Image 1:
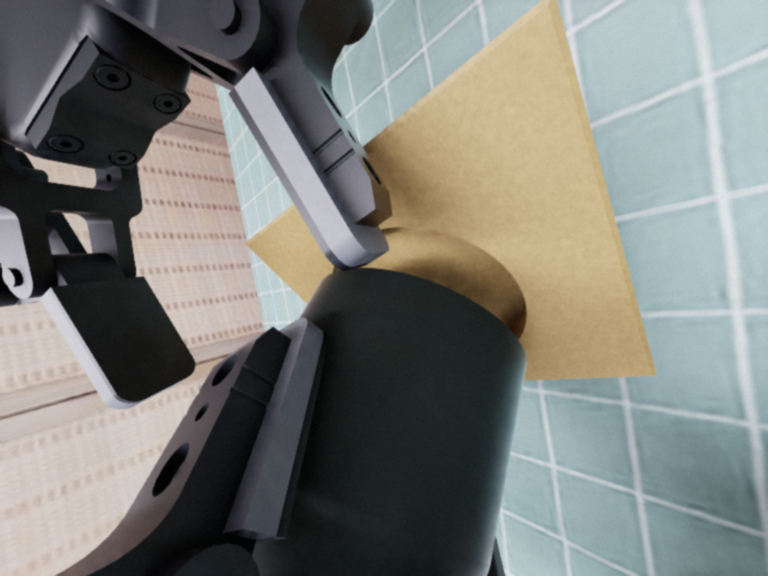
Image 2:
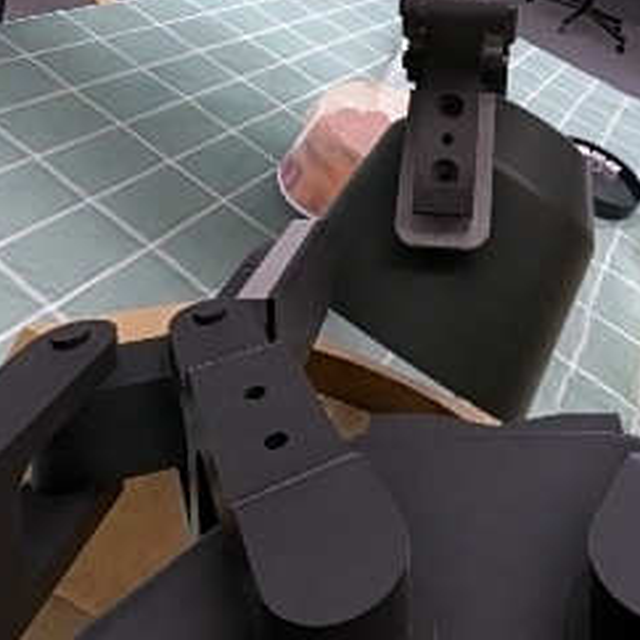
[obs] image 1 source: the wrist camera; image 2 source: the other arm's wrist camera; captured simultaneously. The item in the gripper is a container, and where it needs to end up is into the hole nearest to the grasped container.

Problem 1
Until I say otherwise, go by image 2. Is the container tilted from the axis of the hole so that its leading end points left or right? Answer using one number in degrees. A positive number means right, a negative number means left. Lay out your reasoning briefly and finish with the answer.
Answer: Leading end at (398, 344)
50 mm back along its center line: (490, 185)
If it were straight, that would be at (467, 171)
The difference has a component of 26.6 px right
At about 3.34 px/mm, that's 26.6 / 3.34 = 8.0 mm
Its back end leans asin(8.0 / 50) = 9° that way, so its leading end points left
Answer: -9
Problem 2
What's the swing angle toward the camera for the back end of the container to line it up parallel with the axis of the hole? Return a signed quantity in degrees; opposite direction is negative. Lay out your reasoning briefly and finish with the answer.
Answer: If it were straight, the container would be seen about 82° from end-on
It's seen about 87° from end-on
Its back end leans 87 - 82 = 5° away from the camera, so its leading end points toward the camera
Answer: 5
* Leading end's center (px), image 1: (409, 340)
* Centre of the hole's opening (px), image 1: (418, 311)
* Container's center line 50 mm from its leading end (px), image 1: (348, 499)
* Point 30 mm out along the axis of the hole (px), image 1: (397, 376)
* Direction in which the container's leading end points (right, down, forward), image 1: [0.38, -0.76, 0.53]
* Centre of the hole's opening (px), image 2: (377, 404)
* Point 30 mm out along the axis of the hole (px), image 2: (422, 290)
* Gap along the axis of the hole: 15.2 mm
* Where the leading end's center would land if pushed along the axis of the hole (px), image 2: (374, 404)
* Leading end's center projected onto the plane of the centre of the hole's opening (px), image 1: (419, 310)
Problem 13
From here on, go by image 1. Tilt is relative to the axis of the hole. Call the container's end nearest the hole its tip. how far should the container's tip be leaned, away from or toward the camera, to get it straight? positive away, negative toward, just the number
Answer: +10°
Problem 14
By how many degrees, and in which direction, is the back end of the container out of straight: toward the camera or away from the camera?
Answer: 10°, away from the camera
